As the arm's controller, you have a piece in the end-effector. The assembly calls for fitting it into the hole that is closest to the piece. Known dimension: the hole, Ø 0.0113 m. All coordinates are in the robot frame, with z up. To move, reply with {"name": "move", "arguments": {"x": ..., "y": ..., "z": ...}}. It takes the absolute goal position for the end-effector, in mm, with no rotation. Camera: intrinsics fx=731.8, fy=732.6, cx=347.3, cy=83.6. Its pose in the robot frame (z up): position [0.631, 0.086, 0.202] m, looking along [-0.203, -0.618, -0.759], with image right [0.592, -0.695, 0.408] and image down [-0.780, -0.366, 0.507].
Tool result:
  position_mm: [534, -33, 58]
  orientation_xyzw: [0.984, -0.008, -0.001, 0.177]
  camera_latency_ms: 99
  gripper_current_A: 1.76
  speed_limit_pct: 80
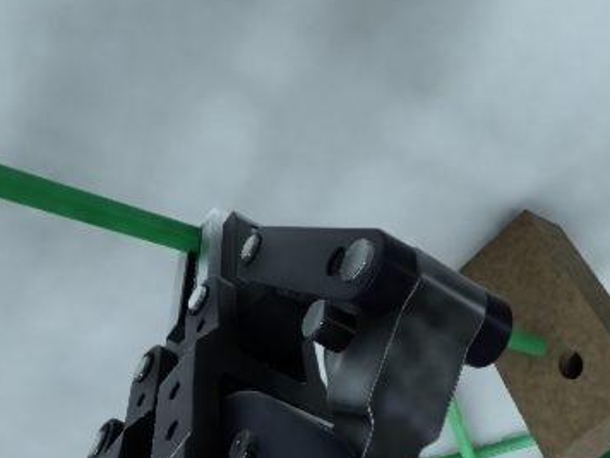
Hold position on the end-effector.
{"name": "move", "arguments": {"x": 534, "y": -33, "z": 58}}
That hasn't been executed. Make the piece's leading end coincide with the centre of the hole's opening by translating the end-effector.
{"name": "move", "arguments": {"x": 536, "y": -43, "z": 68}}
